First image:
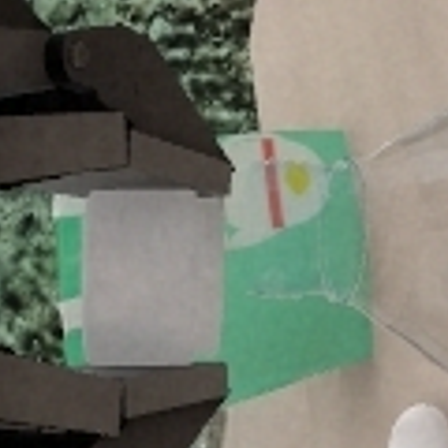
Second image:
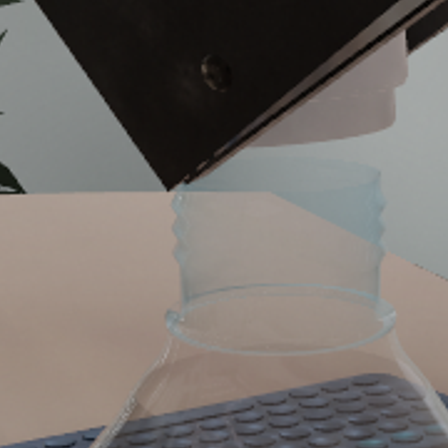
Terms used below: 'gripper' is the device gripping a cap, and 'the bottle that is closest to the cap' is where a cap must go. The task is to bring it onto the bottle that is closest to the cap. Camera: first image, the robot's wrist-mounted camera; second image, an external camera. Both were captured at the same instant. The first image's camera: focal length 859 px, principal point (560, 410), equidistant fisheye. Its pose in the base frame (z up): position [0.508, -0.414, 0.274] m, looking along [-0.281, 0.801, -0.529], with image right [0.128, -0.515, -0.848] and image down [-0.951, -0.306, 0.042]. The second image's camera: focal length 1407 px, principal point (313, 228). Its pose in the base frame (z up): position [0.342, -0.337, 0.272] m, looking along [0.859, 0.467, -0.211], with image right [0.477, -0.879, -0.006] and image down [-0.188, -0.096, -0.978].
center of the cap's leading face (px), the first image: (215, 277)
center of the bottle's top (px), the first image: (260, 228)
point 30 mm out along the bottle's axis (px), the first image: (104, 226)
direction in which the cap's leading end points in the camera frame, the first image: [0.88, -0.03, 0.48]
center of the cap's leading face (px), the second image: (270, 130)
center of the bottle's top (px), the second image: (279, 191)
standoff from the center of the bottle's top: 9 mm
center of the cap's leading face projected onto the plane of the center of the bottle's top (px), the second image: (271, 206)
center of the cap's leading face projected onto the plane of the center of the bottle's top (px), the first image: (262, 277)
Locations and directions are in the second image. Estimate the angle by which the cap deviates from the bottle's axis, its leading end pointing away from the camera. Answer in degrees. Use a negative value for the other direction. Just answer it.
-1
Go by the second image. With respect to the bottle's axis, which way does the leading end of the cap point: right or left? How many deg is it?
right, 3°
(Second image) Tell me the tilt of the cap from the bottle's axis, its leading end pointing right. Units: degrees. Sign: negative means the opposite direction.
3
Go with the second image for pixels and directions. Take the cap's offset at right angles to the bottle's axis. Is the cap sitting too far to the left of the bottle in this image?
Yes
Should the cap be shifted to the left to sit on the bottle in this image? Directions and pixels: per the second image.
No
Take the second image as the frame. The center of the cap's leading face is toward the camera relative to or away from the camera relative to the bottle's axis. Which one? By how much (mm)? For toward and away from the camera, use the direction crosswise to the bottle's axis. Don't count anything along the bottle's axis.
toward, 10 mm
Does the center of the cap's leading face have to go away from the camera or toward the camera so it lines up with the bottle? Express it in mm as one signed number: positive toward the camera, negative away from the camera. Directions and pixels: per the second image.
-10
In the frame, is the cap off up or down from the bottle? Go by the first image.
down
